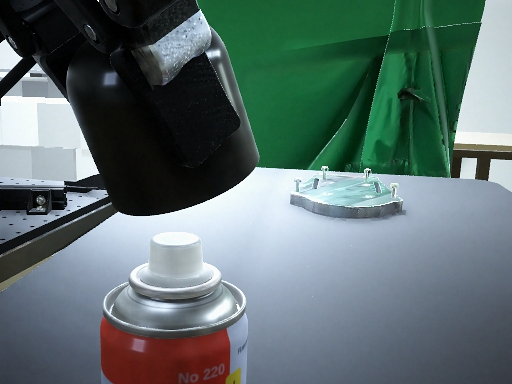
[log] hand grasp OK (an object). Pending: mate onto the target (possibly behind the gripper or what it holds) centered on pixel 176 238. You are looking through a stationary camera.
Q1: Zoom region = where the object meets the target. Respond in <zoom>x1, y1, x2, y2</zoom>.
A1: <zoom>120, 100, 320, 300</zoom>
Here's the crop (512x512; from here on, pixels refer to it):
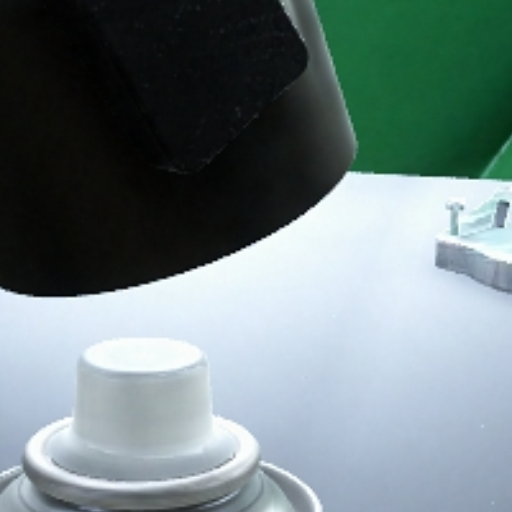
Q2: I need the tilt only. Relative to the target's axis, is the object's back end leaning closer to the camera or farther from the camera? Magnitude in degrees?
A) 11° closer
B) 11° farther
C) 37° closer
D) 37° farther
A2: A
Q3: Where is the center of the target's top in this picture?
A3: (143, 353)
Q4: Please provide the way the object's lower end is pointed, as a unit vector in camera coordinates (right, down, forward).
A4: [0.27, 0.87, 0.41]
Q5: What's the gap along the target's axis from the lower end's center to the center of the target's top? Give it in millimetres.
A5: 21.7 mm
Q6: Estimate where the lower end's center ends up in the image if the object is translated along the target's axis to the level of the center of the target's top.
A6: (167, 353)
